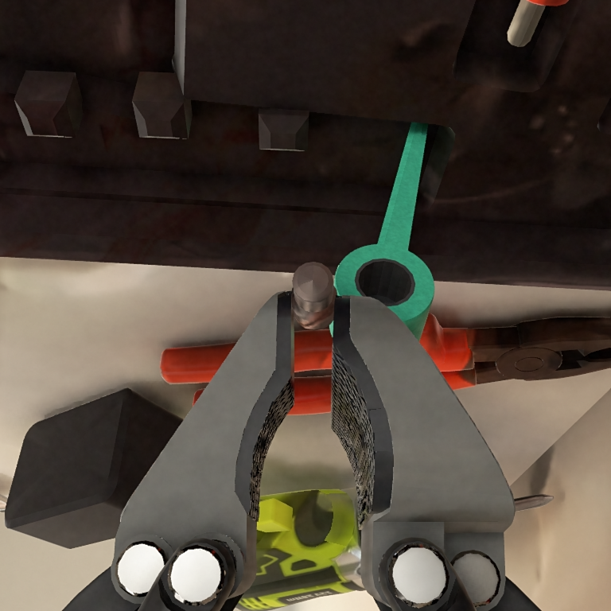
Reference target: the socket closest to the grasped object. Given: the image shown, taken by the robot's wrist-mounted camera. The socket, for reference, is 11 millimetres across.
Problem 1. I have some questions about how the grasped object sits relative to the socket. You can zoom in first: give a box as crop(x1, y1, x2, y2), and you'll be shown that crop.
crop(130, 120, 490, 480)
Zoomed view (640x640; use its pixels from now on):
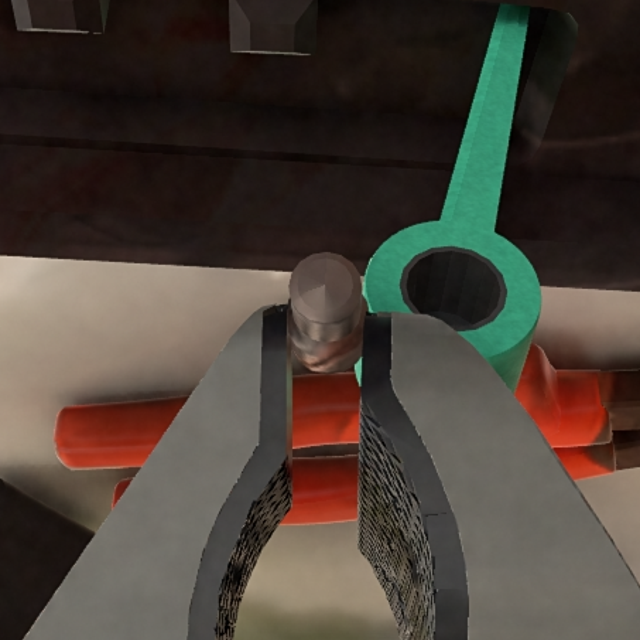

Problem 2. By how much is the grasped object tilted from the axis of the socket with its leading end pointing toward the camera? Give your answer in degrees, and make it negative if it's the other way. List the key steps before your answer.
Leading end at (328, 337)
20 mm back along its center line: (325, 285)
If it were straight, that would be at (340, 220)
The difference has a component of 57.9 px toward the camera
At about 7.94 px/mm, that's 57.9 / 7.94 = 7.3 mm
Its rear end leans asin(7.3 / 20) = 21° that way, so its leading end points away from the camera
=> -21

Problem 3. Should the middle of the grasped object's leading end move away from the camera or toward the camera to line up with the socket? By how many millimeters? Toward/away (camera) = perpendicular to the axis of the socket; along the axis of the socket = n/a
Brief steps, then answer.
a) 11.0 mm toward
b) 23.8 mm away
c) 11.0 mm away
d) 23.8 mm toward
Leading end at (328, 337), socket at (453, 287)
Gap along the axis ≈ 1.5 mm
Pushed straight in, it lands at (328, 345)
Its miss has a component of 76.4 px toward the camera
Scale that way ≈ 6.97 px/mm
Offset = 76.4 / 6.97 = 11.0 mm
=> c
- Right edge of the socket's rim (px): (501, 295)
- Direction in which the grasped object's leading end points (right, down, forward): [0.03, 0.25, 0.97]
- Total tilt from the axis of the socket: 21 degrees
